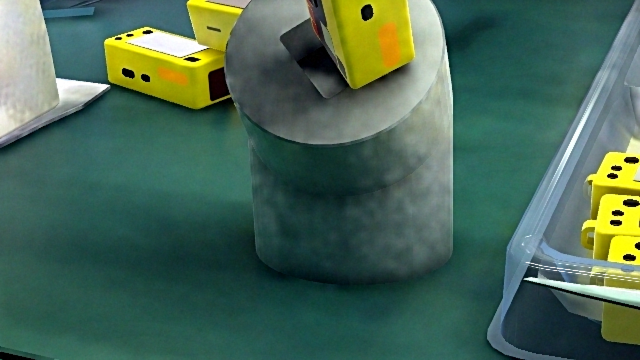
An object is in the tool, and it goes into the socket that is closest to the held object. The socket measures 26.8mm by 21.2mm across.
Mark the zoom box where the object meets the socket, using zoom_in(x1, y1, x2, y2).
zoom_in(260, 0, 550, 290)
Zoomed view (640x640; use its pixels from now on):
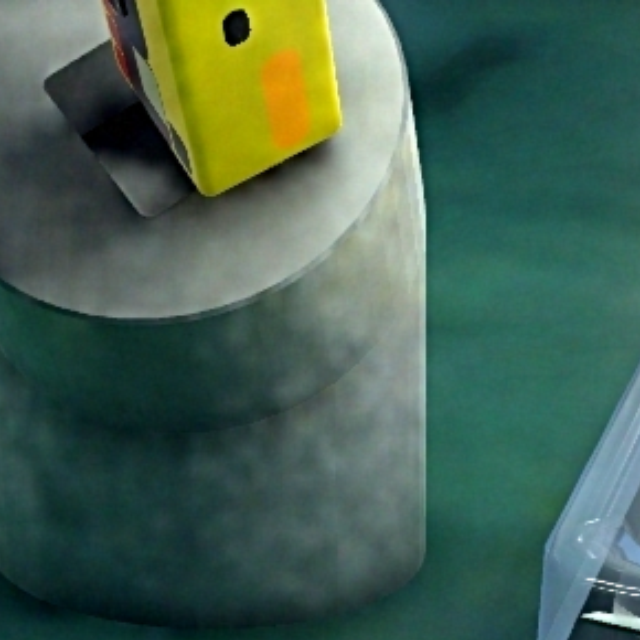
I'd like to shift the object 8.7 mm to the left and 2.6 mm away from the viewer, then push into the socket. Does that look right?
No. Turn the object 4.7° anticlockwise, as seen from its back end. Then make that move, and push it straight in.
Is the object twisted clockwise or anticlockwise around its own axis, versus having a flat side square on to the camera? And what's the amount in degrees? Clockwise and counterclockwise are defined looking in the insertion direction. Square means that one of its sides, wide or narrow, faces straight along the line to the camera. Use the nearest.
18.6° anticlockwise
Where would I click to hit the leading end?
(229, 100)
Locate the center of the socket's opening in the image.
(160, 107)
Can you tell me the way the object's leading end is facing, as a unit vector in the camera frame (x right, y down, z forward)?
[0.15, 0.48, 0.87]
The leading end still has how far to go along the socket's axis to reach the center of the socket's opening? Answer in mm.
1.4 mm
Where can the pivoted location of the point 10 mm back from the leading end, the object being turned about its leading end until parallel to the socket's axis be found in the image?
(218, 54)
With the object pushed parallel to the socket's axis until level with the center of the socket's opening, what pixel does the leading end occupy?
(230, 106)
